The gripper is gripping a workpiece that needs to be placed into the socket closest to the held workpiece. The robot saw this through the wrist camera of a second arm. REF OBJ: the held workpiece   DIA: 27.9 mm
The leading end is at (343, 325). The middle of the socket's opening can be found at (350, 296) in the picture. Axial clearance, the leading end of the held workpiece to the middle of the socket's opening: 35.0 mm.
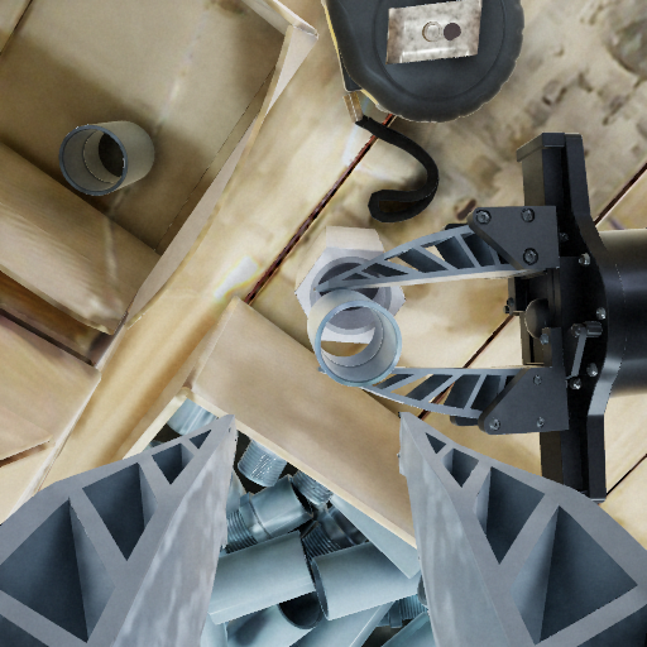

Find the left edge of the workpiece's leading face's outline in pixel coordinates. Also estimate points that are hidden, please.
(307, 330)
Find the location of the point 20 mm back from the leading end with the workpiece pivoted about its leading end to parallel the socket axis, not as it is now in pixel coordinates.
(344, 342)
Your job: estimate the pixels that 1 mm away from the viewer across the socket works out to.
2.2
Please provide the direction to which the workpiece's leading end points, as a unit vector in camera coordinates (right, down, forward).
[-0.07, -0.12, 0.99]
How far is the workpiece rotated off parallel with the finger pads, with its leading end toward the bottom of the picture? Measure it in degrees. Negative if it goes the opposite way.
-9
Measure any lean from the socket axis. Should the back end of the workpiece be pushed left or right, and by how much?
Left, 5°
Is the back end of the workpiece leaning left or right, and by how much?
Right, 5°
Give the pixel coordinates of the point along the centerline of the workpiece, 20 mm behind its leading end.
(349, 332)
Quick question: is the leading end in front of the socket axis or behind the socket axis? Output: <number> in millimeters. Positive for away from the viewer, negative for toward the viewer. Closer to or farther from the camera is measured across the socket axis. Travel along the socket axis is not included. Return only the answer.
1.4
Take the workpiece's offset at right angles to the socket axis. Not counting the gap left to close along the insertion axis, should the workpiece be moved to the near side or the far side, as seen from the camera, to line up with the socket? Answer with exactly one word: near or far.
near
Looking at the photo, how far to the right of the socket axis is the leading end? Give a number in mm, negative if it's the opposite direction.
-4.1
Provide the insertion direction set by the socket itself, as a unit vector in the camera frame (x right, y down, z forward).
[0.00, -0.30, 0.95]
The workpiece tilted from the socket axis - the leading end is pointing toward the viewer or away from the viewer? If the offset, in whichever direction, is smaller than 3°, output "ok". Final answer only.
Away
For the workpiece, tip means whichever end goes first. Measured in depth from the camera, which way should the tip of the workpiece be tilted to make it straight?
Toward the camera
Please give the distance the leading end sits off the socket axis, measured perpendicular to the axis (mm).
4.4
